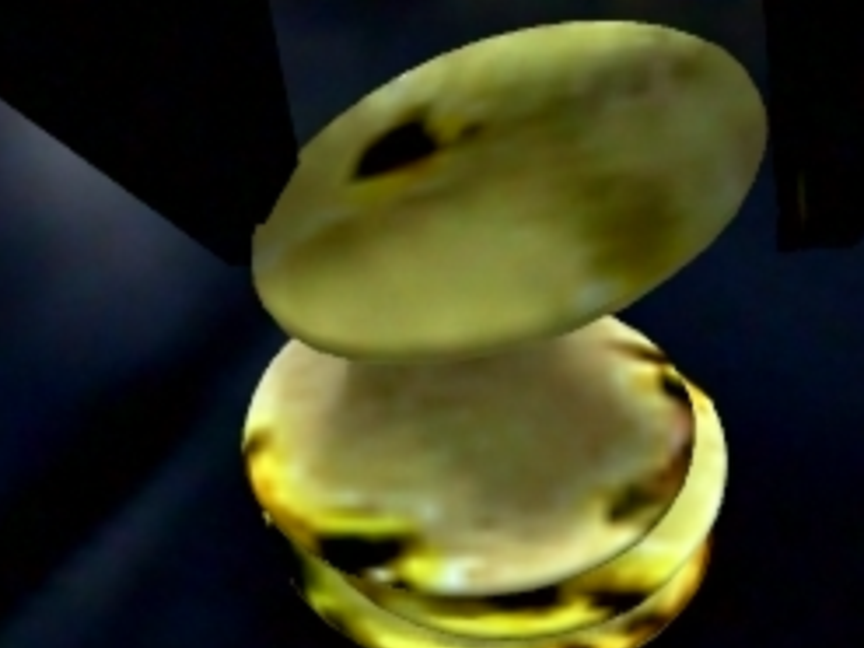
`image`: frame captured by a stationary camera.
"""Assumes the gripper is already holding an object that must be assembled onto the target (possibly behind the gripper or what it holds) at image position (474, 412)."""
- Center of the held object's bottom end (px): (507, 207)
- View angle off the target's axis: 49°
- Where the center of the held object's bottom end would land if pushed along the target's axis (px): (509, 403)
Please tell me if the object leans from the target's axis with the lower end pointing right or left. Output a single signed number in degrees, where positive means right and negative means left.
17
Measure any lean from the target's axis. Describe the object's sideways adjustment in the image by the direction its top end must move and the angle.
Right, 17°
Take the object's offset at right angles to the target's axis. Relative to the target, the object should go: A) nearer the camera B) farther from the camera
A
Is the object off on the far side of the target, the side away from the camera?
Yes
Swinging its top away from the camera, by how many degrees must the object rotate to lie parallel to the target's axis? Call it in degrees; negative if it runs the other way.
-3
